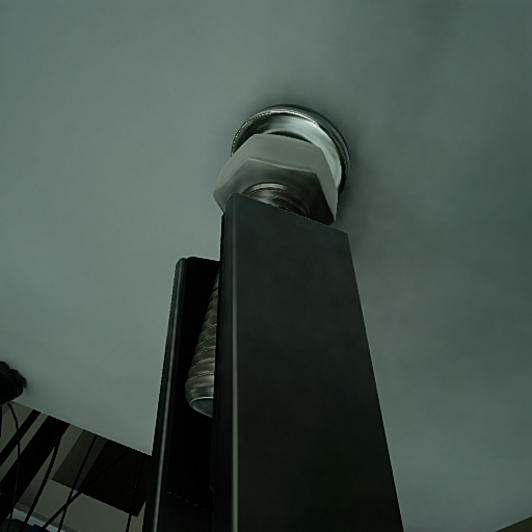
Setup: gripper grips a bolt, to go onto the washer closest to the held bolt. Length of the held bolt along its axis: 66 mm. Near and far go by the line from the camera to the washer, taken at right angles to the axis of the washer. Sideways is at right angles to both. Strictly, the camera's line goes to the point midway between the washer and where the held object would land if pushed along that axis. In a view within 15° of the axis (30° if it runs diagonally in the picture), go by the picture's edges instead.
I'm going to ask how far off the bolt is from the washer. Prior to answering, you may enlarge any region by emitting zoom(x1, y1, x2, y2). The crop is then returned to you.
zoom(190, 50, 400, 260)
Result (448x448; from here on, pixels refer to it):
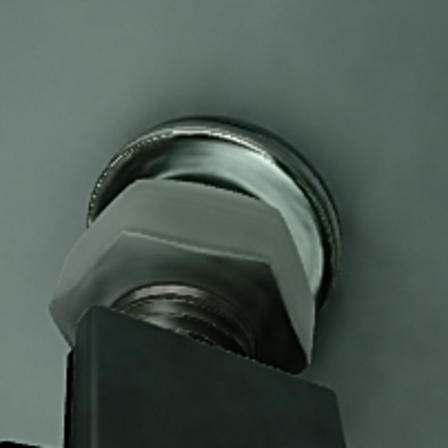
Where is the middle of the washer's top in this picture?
(204, 255)
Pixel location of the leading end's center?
(192, 276)
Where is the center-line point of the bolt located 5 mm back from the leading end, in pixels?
(186, 302)
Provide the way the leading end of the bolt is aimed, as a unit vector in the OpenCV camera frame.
[0.17, -0.79, 0.58]
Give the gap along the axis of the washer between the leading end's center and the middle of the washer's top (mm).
9 mm
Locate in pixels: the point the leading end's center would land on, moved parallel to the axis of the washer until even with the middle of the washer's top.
(210, 242)
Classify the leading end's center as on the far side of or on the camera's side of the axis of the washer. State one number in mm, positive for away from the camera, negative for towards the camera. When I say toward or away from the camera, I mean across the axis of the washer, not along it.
-2
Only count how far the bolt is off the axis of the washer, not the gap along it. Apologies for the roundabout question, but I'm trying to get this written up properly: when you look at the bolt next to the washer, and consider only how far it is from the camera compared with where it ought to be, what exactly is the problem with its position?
It's too close to the camera
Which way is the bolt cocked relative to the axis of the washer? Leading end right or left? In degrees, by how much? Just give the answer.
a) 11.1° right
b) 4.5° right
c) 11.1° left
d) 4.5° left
c
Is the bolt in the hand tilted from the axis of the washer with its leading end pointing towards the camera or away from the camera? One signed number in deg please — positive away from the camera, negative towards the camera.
-3.8
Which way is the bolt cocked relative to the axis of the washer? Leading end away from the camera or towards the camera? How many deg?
towards, 3.8°
